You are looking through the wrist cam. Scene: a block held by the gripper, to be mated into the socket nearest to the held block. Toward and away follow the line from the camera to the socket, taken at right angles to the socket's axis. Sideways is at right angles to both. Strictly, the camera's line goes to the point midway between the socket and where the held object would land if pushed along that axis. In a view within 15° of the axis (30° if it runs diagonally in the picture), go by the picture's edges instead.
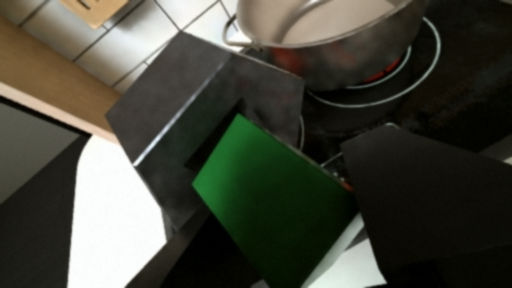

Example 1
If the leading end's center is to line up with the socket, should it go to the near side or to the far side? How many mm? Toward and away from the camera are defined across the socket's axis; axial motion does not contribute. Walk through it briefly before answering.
Leading end at (249, 161), socket at (243, 155)
Gap along the axis ≈ 2.5 mm
Pushed straight in, it lands at (245, 157)
Its miss has a component of 3.0 px to the far side
Scale that way ≈ 1.58 px/mm
Offset = 3.0 / 1.58 = 1.9 mm
Answer: Near side, 1.9 mm
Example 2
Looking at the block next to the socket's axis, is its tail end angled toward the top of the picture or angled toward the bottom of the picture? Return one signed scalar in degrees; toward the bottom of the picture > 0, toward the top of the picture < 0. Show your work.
Leading end at (249, 161)
30 mm back along its center line: (316, 220)
If it were straight, that would be at (317, 219)
The difference has a component of 1.2 px toward the bottom of the picture
At about 3.58 px/mm, that's 1.2 / 3.58 = 0.3 mm
Its tail end leans asin(0.3 / 30) = 1° that way, so its leading end points toward the top of the picture
Answer: 1
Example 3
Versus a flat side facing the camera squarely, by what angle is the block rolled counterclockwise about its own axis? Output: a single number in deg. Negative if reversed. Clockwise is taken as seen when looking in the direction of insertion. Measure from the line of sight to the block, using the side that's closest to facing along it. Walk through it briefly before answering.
Across its leading end, its midline runs from (230, 189) to (269, 131)
Square to the camera, that would run from (226, 187) to (272, 134)
So it's rolled about 13° counterclockwise
Answer: 13
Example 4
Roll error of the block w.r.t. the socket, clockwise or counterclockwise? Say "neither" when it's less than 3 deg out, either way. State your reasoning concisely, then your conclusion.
Across its leading end, its midline runs from (230, 189) to (269, 131)
Matched to the socket, that would run from (226, 188) to (272, 134)
So it's rolled about 11° counterclockwise
Answer: Counterclockwise
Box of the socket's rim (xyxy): [182, 96, 282, 194]
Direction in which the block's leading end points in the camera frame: [-0.64, -0.51, 0.58]
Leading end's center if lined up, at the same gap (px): (247, 158)
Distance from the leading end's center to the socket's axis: 1.9 mm
